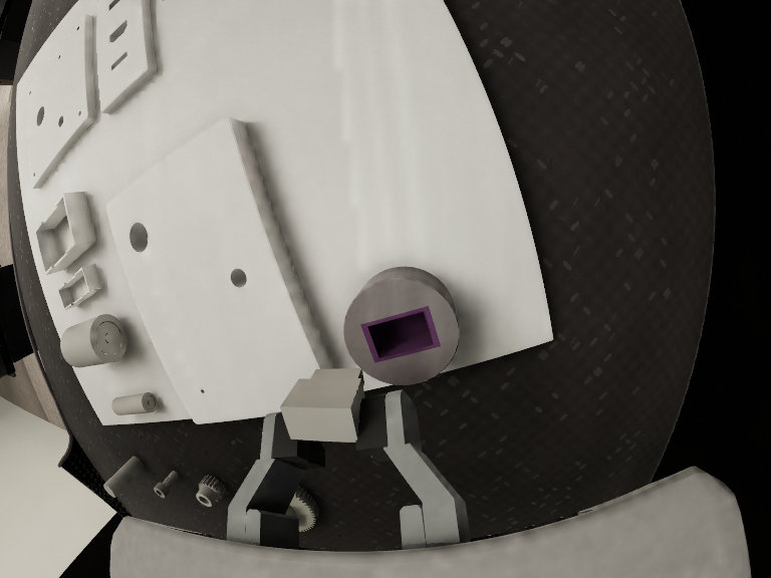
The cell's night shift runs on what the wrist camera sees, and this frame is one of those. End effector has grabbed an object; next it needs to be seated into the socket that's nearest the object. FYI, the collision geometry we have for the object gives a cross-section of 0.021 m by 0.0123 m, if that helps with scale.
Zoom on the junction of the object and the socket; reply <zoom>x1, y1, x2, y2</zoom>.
<zoom>250, 280, 510, 540</zoom>
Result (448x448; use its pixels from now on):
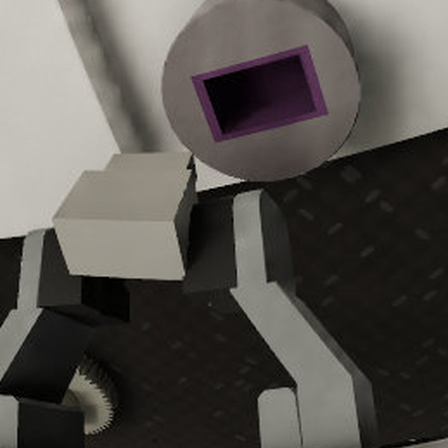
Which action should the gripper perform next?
Turn the object 12 degrees counterclockwise, as seen from its rear end. Move the object 16 mm right and 12 mm closer to the camera. Then slide it straight in.
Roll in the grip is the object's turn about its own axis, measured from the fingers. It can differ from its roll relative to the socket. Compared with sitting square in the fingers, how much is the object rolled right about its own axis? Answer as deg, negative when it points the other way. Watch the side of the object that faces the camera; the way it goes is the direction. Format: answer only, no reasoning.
+12
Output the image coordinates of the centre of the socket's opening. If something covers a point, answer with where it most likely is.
(259, 96)
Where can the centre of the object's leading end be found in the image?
(155, 170)
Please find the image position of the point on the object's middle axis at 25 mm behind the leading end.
(119, 247)
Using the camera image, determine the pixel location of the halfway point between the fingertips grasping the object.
(152, 217)
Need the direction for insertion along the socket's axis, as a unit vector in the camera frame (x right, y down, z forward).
[0.12, -0.25, 0.96]
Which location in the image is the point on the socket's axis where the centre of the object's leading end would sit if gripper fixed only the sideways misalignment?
(248, 149)
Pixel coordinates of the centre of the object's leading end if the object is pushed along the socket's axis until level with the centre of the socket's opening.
(183, 115)
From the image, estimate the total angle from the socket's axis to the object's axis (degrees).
1 degree
